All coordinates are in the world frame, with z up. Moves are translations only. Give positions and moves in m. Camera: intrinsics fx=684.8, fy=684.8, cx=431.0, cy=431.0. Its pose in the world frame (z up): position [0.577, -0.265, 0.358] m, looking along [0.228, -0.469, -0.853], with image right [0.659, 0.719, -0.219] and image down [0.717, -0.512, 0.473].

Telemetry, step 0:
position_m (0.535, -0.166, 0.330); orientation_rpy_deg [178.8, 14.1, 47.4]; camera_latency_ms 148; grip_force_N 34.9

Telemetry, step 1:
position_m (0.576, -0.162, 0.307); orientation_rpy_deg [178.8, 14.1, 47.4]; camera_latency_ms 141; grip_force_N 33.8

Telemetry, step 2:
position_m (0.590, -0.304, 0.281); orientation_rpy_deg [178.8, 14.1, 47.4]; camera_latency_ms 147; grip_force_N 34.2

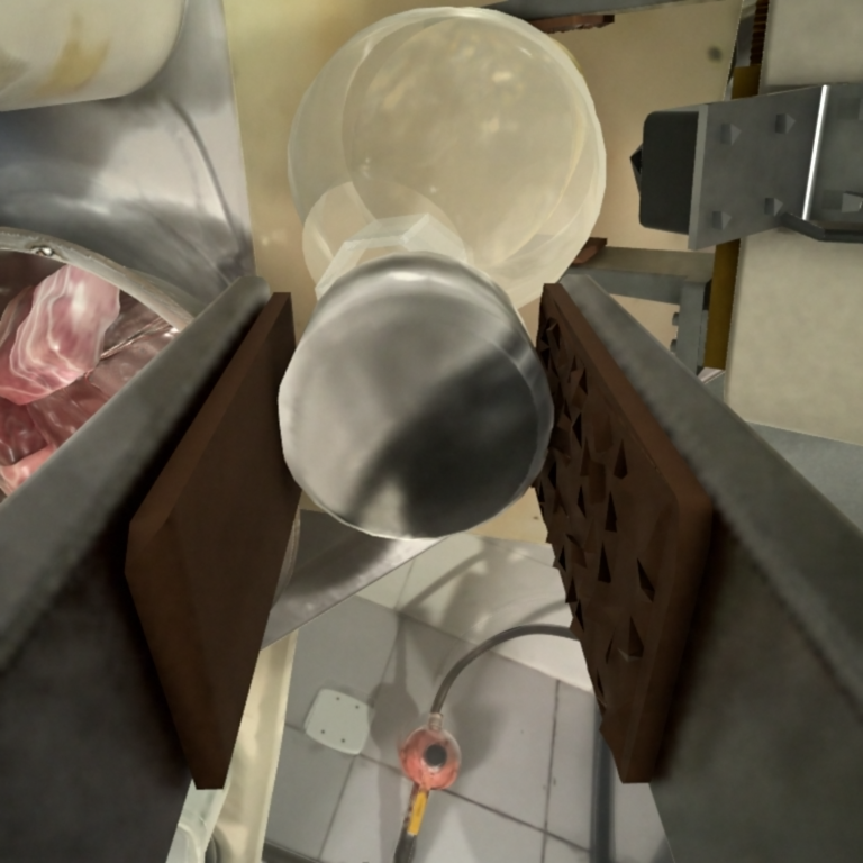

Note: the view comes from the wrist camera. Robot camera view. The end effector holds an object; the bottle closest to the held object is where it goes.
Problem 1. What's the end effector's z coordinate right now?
0.281
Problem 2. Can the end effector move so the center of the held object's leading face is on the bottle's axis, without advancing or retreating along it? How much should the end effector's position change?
(-0.006, -0.007, 0.000)
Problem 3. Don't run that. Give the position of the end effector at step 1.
(0.576, -0.162, 0.307)
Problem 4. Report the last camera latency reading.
147 ms
